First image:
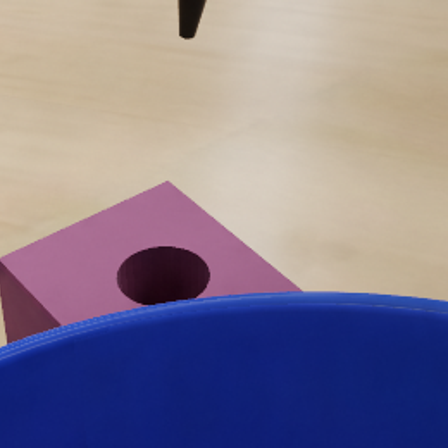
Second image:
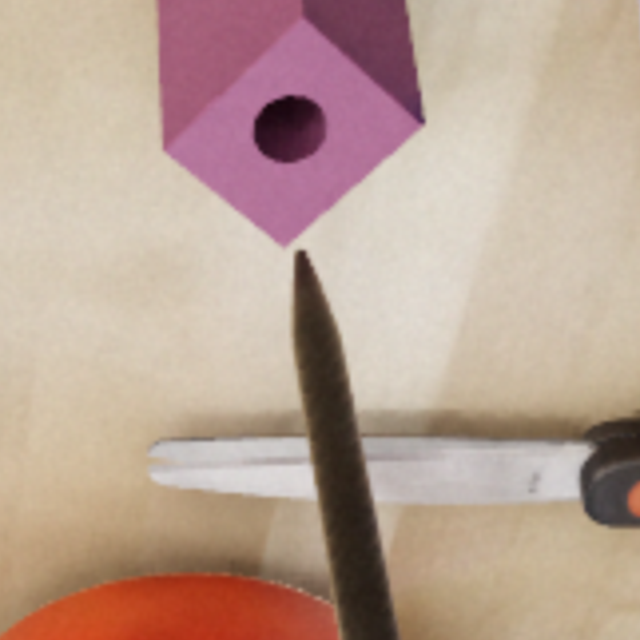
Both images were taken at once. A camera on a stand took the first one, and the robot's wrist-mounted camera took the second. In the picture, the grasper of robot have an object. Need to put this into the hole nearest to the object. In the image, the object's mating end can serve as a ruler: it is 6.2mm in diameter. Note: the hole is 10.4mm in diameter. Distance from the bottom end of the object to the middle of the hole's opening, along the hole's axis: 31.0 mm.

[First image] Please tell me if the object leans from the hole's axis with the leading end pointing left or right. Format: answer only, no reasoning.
Left

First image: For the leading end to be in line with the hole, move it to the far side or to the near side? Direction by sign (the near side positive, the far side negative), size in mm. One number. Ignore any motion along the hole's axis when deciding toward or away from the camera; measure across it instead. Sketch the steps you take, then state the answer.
The first image: leading end at (187, 34), hole at (162, 276)
The second image: leading end at (300, 254), hole at (290, 129)
Let g be the gap along the axis, d the offset away from the first image's camera, and s the offset to the right in the first image
s ≈ 3.0 mm
In the first image it looks 23.2 mm out along the axis: 0.75 g + 0.66 d - 0.01 s = 23.2
In the second image it looks -0.1 mm across the axis (right is positive): -1.0 d - 0.08 s = -0.1
Solving: g = 31.1 mm, d = -0.1 mm
Final answer: -0.1

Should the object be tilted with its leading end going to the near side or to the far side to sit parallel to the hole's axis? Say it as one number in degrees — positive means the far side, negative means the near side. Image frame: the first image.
-3
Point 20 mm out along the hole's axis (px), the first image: (158, 129)
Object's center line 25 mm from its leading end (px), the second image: (320, 361)
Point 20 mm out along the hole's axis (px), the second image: (298, 220)
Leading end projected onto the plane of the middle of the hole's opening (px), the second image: (287, 111)
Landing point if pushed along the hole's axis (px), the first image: (189, 275)

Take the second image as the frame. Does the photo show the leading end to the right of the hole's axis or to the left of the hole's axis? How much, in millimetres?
0.1 mm left

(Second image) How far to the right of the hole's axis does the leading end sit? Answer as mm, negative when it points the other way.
-0.1

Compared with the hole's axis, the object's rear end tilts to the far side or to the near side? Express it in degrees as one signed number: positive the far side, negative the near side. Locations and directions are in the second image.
-7
